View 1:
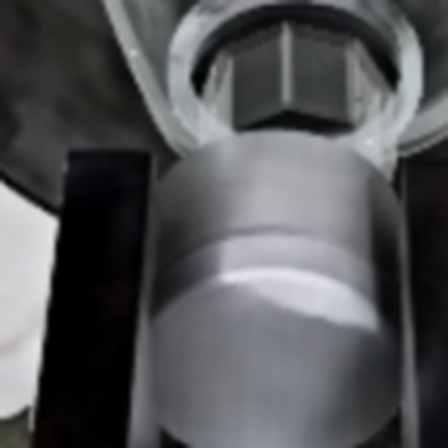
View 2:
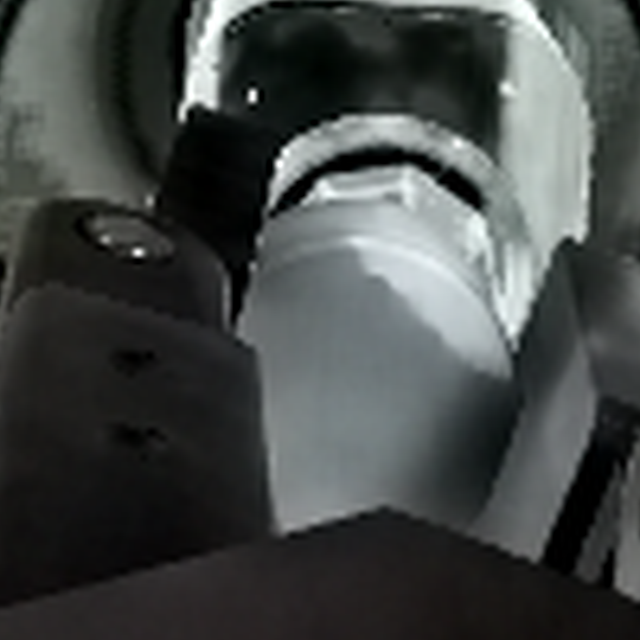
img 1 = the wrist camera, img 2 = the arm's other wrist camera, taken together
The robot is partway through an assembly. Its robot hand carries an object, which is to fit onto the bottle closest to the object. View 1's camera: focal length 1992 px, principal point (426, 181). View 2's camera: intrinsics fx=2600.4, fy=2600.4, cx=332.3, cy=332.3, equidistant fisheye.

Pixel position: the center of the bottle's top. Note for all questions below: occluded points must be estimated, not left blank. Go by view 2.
(385, 307)
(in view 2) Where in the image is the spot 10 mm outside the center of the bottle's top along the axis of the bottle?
(389, 341)
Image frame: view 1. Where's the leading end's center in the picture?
(275, 226)
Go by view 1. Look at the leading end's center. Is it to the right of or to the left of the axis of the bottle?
Left
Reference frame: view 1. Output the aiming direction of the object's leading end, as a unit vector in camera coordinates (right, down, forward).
[-0.05, -0.65, 0.76]
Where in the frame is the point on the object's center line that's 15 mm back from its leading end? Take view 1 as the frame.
(273, 344)
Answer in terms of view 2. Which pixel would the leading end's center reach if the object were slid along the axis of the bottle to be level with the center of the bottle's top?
(345, 339)
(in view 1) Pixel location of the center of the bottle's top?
(296, 173)
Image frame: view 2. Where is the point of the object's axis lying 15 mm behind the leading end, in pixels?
(349, 399)
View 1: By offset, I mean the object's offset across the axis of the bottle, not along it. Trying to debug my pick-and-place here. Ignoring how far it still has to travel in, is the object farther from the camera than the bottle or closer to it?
Farther
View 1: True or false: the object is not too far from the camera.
False
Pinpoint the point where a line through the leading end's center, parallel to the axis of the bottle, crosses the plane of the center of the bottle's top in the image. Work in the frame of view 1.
(275, 200)
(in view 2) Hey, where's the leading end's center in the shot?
(346, 351)
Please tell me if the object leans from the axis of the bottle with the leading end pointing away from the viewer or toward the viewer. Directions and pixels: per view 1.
Away
